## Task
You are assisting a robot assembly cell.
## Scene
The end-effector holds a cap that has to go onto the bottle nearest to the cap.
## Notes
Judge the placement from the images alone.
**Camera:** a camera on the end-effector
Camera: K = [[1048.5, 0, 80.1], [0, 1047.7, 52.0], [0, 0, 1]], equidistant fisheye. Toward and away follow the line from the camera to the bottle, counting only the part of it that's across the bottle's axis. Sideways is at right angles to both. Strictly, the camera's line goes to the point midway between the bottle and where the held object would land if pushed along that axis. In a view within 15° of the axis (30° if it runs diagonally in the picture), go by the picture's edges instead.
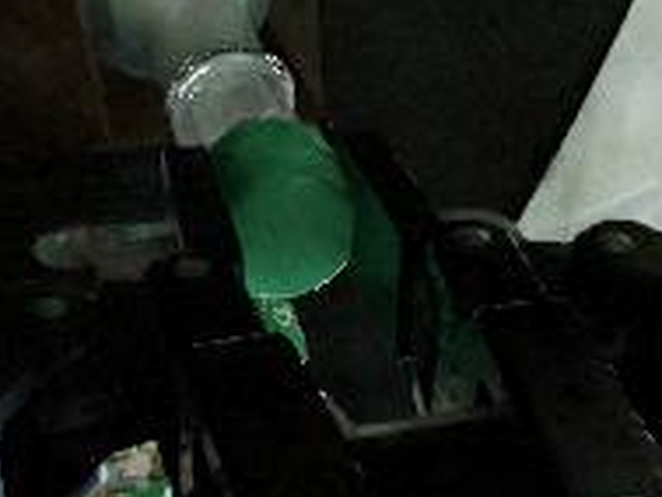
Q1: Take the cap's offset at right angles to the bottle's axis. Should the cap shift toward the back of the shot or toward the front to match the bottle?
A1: Toward the back
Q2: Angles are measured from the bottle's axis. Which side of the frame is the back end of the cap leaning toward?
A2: Left
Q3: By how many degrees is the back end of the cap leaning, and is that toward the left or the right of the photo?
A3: 4.0°, toward the left.
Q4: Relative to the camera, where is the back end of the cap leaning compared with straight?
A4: Toward the camera
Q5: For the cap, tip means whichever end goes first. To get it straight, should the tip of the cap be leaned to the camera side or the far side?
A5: Lean it 7.1° to the camera side.
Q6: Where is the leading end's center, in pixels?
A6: (266, 180)
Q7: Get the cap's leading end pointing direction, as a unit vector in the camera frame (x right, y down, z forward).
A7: [-0.03, -0.43, 0.90]
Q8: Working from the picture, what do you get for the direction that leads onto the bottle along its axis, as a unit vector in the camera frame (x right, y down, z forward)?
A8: [-0.14, -0.50, 0.85]
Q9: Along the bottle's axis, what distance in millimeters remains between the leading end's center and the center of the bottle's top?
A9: 12.6 mm
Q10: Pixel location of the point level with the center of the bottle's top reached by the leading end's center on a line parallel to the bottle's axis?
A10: (246, 139)
